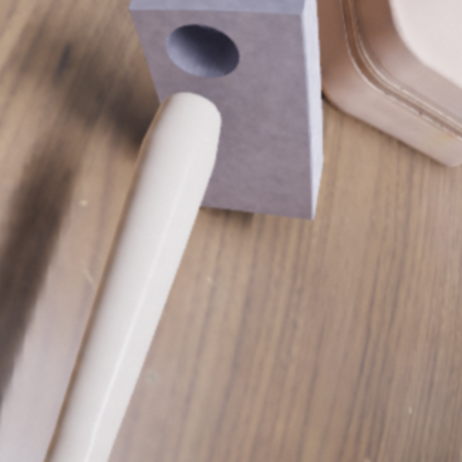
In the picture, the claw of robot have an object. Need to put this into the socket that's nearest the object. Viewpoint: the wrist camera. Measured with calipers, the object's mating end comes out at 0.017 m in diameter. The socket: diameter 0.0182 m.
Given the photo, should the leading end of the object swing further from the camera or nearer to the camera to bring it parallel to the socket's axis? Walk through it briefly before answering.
If it were straight, the object would be seen about 49° from end-on
It's seen about 56° from end-on
Its rear end leans 56 - 49 = 7° further from the camera, so its leading end points nearer to the camera
Answer: Further
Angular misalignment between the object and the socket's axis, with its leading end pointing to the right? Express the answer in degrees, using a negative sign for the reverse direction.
2
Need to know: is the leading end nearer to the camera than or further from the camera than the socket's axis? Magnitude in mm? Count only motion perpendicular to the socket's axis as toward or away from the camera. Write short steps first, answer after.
Leading end at (194, 105), socket at (202, 51)
Gap along the axis ≈ 14.4 mm
Pushed straight in, it lands at (205, 64)
Its miss has a component of 11.3 px further from the camera
Scale that way ≈ 2.73 px/mm
Offset = 11.3 / 2.73 = 4.1 mm
Answer: Further, 4.1 mm
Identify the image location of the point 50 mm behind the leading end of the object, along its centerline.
(131, 292)
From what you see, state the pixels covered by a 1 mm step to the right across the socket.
4.1
